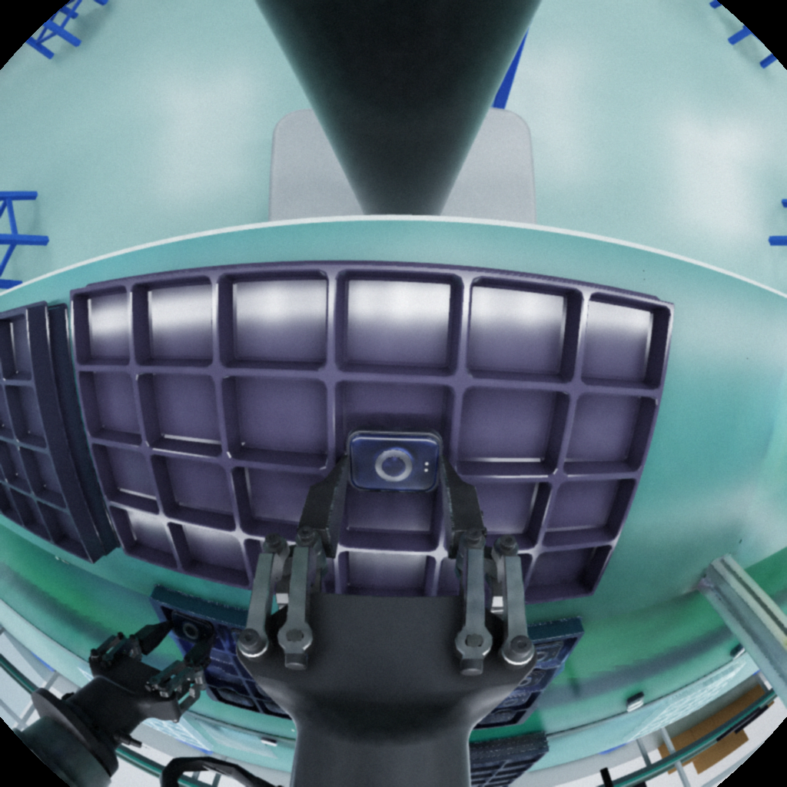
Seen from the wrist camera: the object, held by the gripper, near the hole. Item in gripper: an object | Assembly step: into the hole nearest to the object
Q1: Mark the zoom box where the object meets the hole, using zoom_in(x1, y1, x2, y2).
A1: zoom_in(250, 340, 480, 570)
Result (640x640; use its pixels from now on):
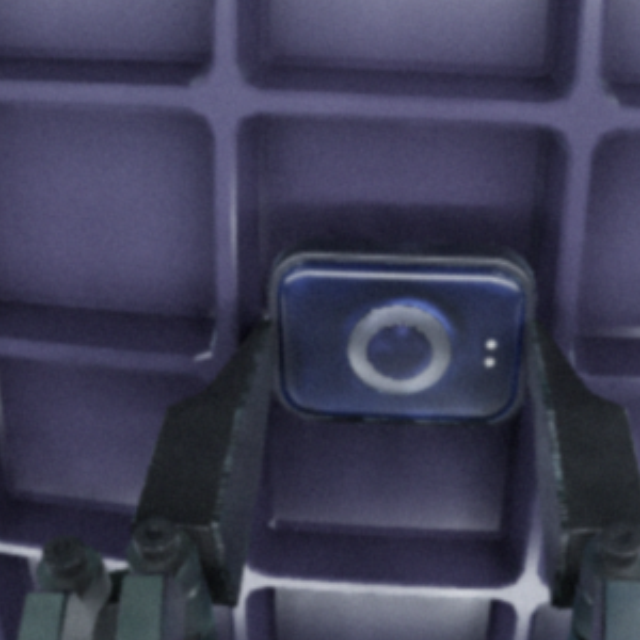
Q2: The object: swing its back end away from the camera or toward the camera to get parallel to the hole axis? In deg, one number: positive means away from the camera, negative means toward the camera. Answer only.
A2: -4
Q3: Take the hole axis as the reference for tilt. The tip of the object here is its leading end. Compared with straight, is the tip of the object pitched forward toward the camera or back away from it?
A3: The tip is pitched forward toward the camera.
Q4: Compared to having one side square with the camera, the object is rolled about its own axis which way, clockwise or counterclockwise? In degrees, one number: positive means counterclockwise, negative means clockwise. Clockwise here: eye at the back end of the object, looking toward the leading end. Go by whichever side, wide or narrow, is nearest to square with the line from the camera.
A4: 2
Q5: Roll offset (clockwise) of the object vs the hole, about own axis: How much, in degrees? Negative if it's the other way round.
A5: -1
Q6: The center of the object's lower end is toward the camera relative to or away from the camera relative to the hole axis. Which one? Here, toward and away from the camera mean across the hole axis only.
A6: Away
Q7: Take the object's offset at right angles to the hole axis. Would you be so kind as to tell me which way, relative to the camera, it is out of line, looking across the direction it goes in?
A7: Away from the camera
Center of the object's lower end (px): [401, 325]
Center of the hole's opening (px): [396, 252]
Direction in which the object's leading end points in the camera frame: [0.03, -0.32, 0.95]
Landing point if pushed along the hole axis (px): [402, 306]
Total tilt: 4°
